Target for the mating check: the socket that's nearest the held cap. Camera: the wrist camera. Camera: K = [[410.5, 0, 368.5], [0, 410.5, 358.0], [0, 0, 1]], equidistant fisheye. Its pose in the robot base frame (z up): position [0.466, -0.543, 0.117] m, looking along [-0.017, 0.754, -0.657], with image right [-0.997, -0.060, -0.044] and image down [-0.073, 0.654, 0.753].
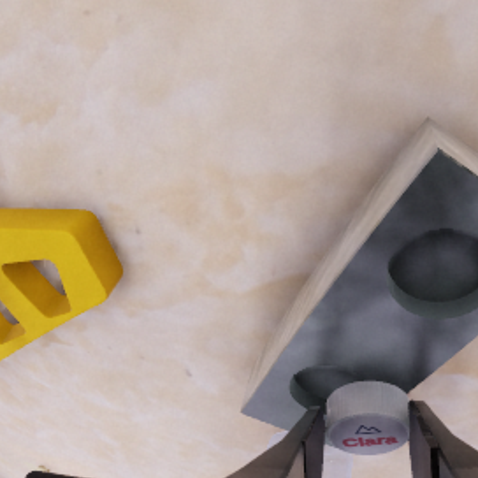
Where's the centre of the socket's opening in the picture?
(330, 392)
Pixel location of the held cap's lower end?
(368, 406)
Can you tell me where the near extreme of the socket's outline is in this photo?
(331, 365)
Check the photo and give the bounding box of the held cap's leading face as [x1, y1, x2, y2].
[326, 380, 409, 428]
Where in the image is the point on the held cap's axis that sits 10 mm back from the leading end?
(368, 429)
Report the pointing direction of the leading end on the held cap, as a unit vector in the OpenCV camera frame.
[-0.02, -0.75, 0.66]
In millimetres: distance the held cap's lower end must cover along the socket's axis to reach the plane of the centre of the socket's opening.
4.1 mm
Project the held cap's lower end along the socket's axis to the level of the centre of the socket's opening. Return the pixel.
(368, 397)
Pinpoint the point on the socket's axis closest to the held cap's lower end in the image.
(329, 401)
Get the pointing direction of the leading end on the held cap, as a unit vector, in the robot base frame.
[0.07, 0.00, -1.00]
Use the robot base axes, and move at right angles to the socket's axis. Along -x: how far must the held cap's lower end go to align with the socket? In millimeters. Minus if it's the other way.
-14.3
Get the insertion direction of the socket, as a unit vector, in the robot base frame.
[0.00, 0.00, -1.00]
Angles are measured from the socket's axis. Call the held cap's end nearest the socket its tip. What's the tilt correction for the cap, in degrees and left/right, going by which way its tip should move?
4° right
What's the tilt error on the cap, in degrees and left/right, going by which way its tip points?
4° left
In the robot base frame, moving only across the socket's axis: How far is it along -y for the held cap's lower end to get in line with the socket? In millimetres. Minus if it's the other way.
+1.3
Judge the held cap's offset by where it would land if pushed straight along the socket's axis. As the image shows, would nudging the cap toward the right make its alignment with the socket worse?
Yes
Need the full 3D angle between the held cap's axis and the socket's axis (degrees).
4
